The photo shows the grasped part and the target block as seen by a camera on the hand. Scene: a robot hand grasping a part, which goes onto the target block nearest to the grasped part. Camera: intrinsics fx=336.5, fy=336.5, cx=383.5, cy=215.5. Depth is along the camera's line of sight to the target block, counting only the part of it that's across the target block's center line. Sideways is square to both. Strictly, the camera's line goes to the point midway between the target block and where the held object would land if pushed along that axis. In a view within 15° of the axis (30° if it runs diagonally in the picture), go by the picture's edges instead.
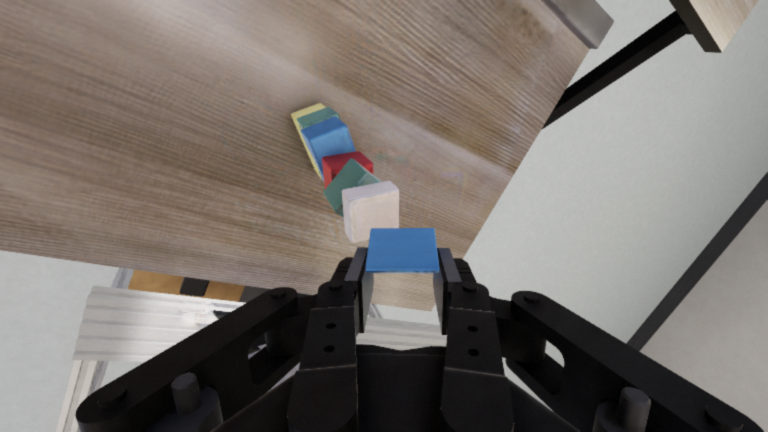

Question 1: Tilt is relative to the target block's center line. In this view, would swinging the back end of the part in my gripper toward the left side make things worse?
Yes
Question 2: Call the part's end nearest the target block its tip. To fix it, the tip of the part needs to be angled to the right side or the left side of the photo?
It needs to be angled to the left side.
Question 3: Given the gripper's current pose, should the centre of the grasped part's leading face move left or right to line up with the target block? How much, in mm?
left, 0.2 mm
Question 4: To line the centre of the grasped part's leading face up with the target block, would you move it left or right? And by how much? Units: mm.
left, 0.2 mm
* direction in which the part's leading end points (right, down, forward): [0.06, -0.56, 0.83]
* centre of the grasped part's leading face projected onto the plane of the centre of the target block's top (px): (375, 216)
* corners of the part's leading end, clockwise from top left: (370, 226), (434, 226), (432, 271), (374, 271)
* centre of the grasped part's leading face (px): (403, 250)
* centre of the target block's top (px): (375, 217)
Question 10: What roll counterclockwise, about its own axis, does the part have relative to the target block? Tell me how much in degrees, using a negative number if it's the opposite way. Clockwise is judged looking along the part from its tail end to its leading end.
2
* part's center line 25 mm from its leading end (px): (402, 287)
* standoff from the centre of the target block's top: 36.2 mm
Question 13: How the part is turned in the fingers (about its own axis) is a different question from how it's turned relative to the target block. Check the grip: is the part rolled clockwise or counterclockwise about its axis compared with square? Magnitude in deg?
counterclockwise, 1 degree
